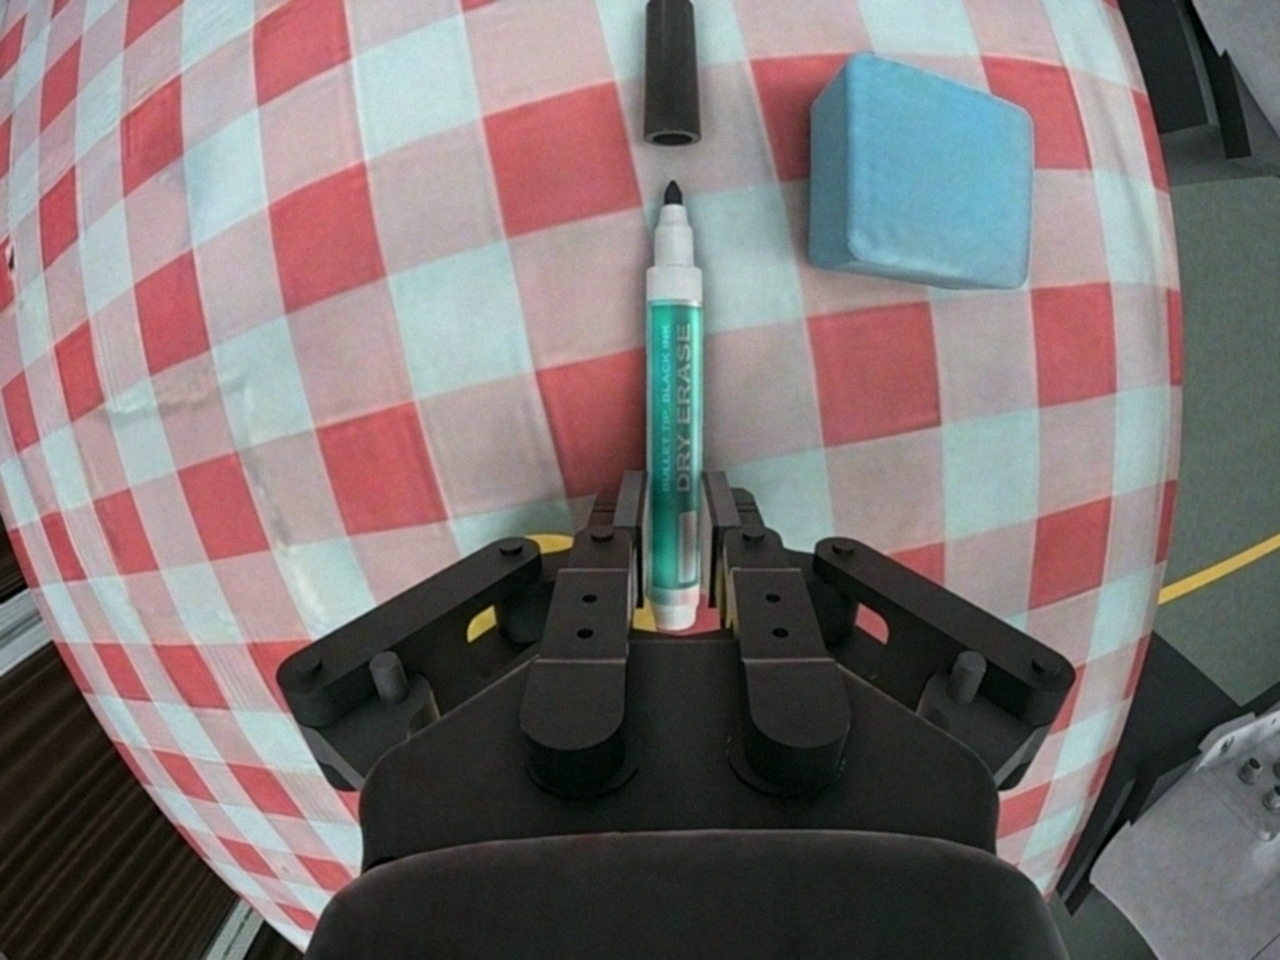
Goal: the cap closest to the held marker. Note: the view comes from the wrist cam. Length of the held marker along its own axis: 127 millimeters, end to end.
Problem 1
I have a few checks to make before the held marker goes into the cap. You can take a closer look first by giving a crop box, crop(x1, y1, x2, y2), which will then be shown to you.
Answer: crop(590, 110, 750, 270)
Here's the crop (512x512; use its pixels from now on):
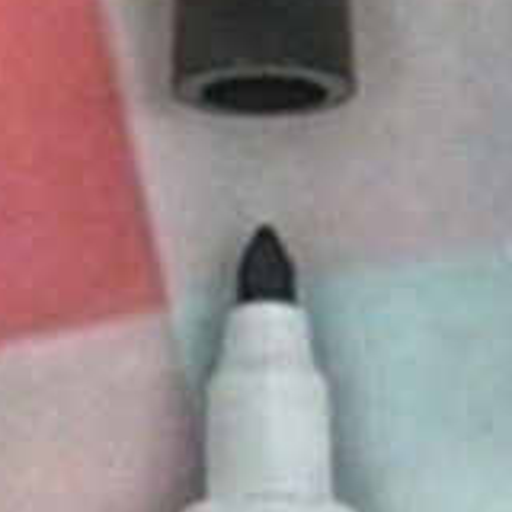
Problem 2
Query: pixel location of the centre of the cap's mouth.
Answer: (263, 93)
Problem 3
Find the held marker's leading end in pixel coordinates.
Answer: (265, 226)
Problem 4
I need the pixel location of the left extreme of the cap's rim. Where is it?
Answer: (199, 93)
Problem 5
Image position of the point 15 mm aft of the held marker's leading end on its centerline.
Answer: (267, 385)
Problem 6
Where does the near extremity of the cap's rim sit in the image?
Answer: (263, 74)
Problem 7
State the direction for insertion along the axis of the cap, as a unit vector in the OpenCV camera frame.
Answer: [-0.01, -0.95, -0.30]
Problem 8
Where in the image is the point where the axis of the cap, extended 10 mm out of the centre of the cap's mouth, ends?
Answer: (265, 201)
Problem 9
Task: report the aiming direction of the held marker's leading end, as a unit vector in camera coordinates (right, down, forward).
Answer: [-0.01, -0.98, -0.18]
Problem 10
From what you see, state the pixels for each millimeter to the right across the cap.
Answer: 11.8
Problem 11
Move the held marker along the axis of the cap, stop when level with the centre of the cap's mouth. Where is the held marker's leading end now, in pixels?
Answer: (263, 107)
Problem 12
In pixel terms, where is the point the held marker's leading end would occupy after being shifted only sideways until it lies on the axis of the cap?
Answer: (265, 214)
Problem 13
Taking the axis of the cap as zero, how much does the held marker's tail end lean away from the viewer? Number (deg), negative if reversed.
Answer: -7
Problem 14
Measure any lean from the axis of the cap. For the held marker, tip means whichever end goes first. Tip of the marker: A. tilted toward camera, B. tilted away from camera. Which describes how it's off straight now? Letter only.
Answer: B
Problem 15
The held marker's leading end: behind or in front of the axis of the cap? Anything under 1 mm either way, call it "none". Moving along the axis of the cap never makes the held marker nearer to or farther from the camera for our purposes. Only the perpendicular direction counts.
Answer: Behind
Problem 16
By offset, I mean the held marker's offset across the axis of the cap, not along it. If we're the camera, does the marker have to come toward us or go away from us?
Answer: toward us
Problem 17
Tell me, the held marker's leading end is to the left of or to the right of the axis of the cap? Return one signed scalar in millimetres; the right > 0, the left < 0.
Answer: 0.0
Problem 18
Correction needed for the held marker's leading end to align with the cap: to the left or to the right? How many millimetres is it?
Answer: 0.0 mm
